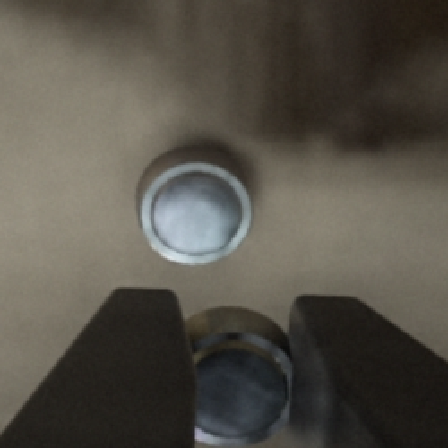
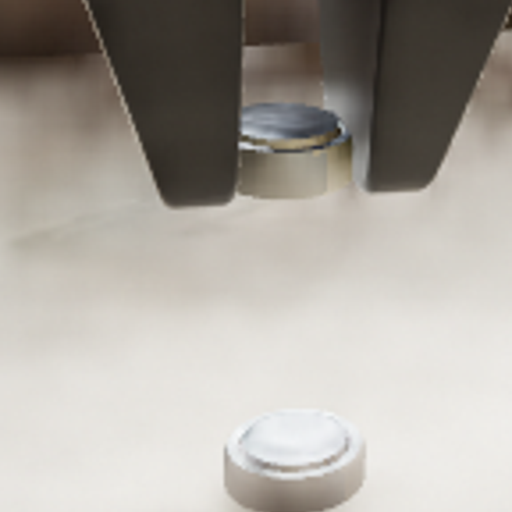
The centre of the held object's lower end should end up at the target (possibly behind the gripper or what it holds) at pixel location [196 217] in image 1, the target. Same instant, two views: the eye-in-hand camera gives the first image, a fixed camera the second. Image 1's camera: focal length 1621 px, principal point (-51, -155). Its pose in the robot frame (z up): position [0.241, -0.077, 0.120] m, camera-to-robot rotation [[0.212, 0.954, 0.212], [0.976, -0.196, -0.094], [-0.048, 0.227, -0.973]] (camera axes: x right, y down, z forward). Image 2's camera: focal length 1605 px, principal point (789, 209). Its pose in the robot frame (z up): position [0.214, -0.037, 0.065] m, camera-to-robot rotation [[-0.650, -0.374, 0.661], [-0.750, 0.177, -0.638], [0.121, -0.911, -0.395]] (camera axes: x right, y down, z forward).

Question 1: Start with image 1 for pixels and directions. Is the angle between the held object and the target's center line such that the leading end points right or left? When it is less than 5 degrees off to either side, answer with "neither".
neither

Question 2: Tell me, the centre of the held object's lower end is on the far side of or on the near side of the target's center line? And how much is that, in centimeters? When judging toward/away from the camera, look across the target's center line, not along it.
0.2 cm to the far side

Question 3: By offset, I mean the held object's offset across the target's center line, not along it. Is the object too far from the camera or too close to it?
Too far from the camera, by 2 mm.

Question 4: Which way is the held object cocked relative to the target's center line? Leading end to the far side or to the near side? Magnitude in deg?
1 degree to the near side

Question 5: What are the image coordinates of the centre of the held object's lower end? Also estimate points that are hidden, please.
(227, 364)

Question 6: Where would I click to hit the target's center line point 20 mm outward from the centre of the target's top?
(228, 360)

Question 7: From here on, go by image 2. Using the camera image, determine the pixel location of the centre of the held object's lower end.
(282, 173)

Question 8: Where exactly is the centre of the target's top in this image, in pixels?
(295, 433)

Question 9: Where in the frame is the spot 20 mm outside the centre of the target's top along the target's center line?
(295, 143)

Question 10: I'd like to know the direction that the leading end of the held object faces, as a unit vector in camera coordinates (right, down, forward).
[-0.13, 0.92, 0.38]

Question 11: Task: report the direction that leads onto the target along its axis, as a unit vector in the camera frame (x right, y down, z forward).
[-0.12, 0.91, 0.40]

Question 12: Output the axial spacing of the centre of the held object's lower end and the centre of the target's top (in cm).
1.7

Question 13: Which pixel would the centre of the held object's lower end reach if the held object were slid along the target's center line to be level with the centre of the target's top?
(283, 419)

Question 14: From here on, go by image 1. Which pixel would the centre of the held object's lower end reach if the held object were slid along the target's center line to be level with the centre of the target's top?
(200, 240)
